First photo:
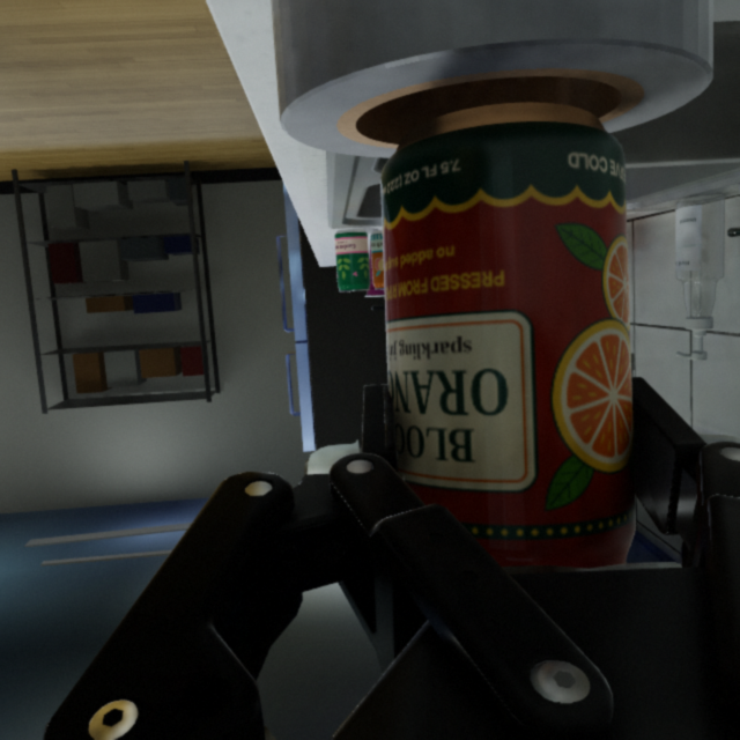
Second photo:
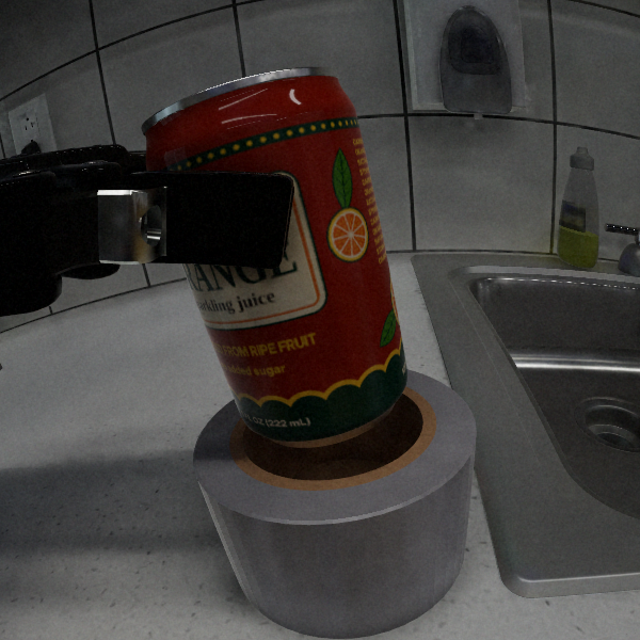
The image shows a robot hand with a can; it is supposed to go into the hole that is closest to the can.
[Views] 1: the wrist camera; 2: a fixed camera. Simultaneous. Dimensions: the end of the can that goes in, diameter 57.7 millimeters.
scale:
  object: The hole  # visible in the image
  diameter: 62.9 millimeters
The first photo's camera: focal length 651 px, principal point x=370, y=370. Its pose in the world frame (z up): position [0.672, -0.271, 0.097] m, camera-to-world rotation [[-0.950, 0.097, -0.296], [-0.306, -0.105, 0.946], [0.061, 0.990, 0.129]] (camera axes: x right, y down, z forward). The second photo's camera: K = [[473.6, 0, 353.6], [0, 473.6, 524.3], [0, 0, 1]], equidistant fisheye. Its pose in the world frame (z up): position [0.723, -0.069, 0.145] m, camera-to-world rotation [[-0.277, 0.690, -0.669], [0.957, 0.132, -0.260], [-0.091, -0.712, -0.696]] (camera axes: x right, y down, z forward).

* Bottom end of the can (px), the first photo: x=497, y=139
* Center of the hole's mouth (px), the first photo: x=484, y=118
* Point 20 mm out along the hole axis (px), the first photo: x=487, y=201
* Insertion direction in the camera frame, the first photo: [-0.06, -0.99, -0.13]
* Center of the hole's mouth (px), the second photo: x=331, y=423
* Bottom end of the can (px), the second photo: x=328, y=405
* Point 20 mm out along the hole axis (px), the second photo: x=324, y=371
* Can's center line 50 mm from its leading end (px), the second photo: x=288, y=269
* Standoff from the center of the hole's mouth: 0.0054 m
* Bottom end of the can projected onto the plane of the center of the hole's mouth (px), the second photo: x=329, y=419
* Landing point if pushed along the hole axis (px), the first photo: x=496, y=116
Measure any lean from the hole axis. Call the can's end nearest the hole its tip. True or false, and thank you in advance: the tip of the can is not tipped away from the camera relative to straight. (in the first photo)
False
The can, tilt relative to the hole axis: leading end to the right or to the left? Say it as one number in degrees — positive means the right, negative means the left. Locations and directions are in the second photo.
+7
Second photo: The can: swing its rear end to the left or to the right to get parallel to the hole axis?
Right
